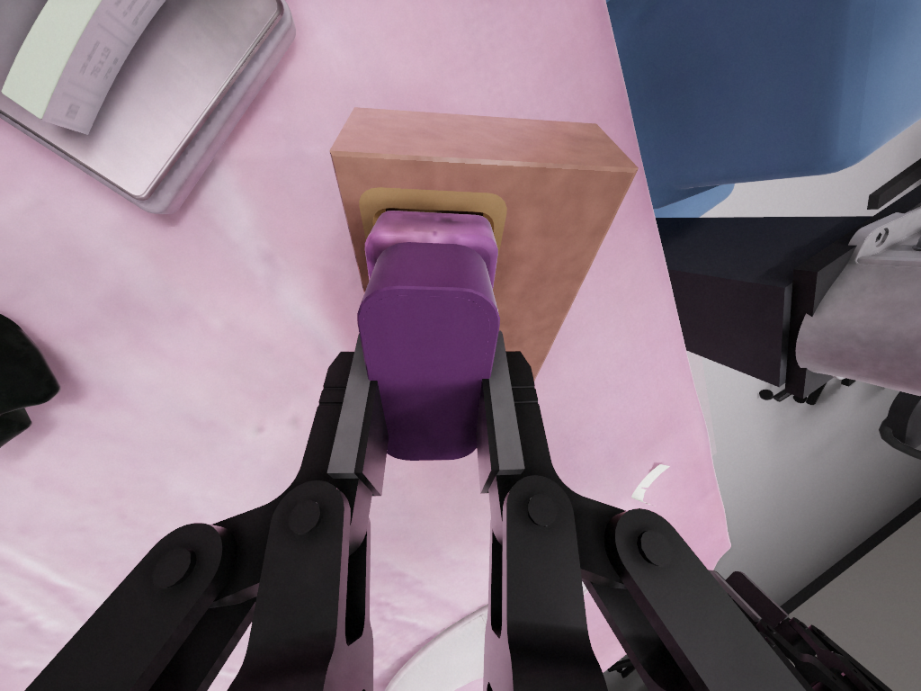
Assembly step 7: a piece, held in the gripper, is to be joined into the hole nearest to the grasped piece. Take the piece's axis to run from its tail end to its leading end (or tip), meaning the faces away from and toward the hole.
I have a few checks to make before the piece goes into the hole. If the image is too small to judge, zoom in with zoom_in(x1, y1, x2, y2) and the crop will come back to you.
zoom_in(260, 100, 620, 460)
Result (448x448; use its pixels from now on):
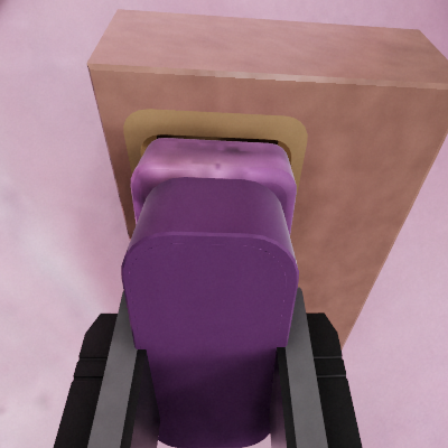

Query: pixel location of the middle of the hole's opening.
(217, 244)

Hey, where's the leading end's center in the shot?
(217, 257)

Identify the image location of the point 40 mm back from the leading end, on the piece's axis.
(214, 369)

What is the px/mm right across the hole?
3.4

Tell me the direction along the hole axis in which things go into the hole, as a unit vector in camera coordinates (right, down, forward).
[-0.04, -0.79, 0.62]

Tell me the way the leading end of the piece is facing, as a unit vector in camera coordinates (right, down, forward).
[-0.05, -0.64, 0.76]

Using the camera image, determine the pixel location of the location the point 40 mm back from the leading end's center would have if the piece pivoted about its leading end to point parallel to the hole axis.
(215, 391)

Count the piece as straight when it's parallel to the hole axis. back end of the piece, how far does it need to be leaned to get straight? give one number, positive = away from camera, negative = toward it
+12°

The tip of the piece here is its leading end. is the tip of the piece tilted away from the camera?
yes

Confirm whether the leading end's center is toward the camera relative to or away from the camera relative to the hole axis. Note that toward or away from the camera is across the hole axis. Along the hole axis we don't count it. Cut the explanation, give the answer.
toward

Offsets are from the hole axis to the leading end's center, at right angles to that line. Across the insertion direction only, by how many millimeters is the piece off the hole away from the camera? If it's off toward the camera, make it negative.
-3.4 mm

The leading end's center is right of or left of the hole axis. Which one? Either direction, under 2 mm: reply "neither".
neither

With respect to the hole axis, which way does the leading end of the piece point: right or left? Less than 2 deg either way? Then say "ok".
ok

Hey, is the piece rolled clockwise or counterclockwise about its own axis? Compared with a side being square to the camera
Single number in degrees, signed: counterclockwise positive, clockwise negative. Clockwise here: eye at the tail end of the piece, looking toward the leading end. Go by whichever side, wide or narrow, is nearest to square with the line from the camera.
1
